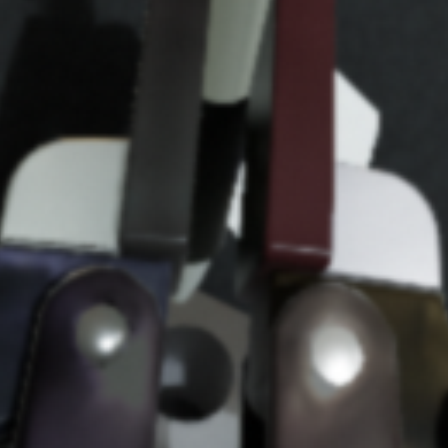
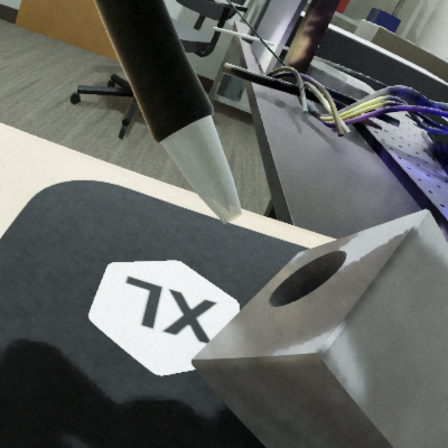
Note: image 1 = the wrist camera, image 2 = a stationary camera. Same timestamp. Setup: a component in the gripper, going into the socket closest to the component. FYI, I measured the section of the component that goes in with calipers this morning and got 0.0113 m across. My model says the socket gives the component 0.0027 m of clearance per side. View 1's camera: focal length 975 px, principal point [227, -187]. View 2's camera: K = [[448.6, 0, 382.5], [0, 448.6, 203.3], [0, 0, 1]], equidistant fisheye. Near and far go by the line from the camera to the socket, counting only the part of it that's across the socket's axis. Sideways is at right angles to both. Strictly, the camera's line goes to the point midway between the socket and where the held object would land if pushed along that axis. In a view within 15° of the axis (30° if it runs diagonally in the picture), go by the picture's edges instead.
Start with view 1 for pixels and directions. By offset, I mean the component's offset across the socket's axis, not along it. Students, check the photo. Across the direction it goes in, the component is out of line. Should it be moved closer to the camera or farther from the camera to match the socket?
Closer

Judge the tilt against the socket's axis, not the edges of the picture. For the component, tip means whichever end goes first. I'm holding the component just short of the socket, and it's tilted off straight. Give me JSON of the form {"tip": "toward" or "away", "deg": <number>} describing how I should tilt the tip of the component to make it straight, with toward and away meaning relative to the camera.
{"tip": "toward", "deg": 5}

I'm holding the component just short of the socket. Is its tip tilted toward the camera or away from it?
Away from the camera.

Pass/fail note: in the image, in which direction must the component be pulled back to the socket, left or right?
Right

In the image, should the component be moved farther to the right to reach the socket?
Yes

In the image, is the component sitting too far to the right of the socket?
No
